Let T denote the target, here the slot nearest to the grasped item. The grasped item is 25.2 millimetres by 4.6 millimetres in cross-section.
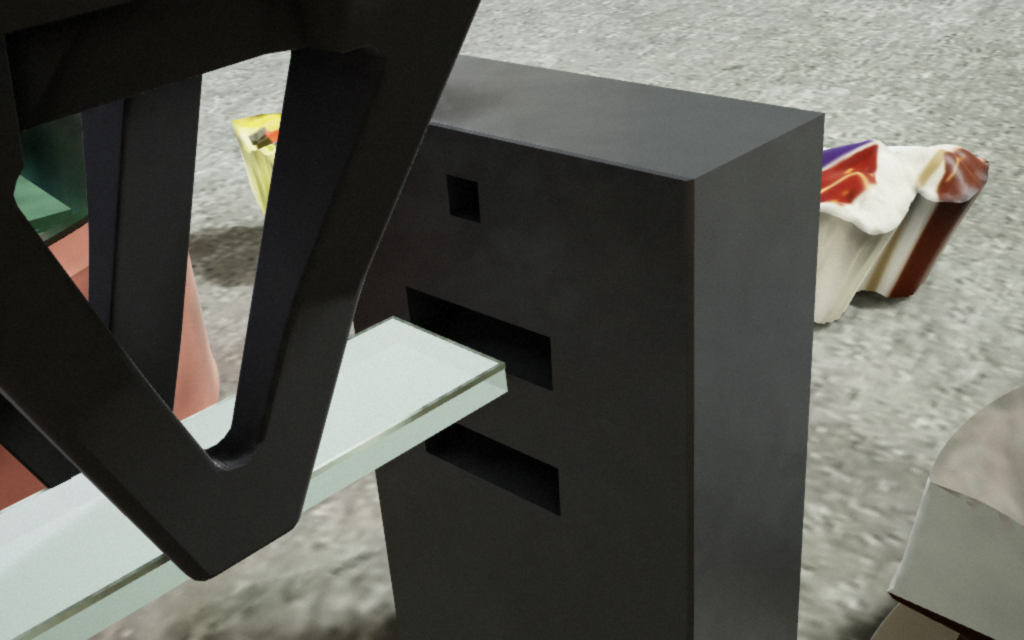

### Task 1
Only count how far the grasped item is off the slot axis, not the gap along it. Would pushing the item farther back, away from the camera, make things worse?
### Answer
Yes
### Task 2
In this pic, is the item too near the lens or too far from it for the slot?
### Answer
Too far
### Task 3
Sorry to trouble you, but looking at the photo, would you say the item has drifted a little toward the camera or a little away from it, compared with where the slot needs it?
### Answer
away
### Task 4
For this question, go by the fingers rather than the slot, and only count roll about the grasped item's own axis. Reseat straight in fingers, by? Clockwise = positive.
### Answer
+2°
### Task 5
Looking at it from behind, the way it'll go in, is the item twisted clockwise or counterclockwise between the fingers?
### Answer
counterclockwise
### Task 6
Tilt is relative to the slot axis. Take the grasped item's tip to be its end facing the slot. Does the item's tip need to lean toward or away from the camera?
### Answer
It needs to lean away from the camera.
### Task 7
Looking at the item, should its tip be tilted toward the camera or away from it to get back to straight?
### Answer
away
